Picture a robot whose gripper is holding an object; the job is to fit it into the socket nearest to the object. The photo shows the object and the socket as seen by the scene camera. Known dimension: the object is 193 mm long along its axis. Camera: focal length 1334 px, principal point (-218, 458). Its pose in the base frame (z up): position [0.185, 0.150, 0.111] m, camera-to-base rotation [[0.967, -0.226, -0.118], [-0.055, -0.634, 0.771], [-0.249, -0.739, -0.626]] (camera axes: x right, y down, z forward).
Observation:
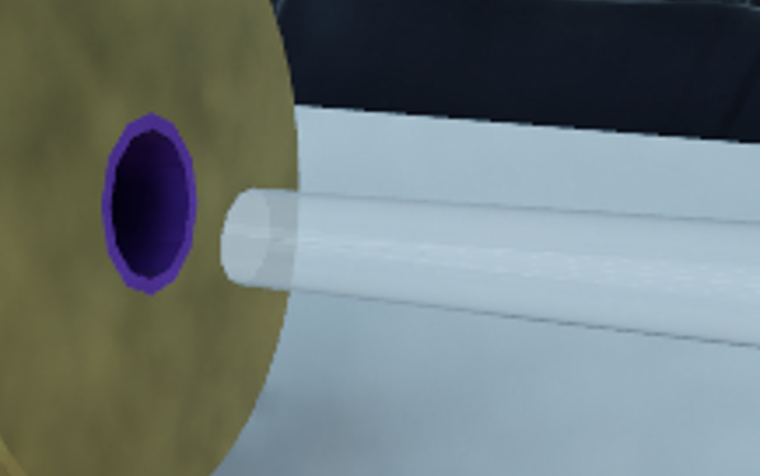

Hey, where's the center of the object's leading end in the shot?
(246, 237)

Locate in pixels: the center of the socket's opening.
(151, 205)

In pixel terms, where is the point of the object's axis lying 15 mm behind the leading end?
(498, 260)

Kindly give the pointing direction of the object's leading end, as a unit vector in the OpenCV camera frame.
[-0.67, -0.21, 0.71]

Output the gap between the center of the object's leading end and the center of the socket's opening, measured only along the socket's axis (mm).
6.1

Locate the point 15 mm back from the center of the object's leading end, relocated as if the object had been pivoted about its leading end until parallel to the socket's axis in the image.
(504, 231)

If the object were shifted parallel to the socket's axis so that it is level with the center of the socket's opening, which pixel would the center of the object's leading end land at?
(159, 239)

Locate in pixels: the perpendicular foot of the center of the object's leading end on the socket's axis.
(239, 201)

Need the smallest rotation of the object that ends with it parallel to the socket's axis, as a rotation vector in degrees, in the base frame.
[-4, -3, 5]

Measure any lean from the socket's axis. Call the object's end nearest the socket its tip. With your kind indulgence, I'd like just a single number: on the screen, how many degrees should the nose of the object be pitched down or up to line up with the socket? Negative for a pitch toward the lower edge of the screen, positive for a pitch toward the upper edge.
-6°

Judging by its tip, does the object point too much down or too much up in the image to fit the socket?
up

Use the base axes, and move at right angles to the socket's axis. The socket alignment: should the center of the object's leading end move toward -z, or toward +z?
+z

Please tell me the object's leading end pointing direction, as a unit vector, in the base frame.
[-0.68, 0.72, -0.13]

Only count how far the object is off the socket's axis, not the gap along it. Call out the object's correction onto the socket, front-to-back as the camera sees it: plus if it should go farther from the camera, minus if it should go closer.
-1.0 mm

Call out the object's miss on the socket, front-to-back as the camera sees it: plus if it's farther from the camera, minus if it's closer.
+1.0 mm

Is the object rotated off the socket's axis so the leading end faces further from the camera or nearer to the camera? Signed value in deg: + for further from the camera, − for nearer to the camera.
2

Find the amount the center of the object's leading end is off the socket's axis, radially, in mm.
2.5
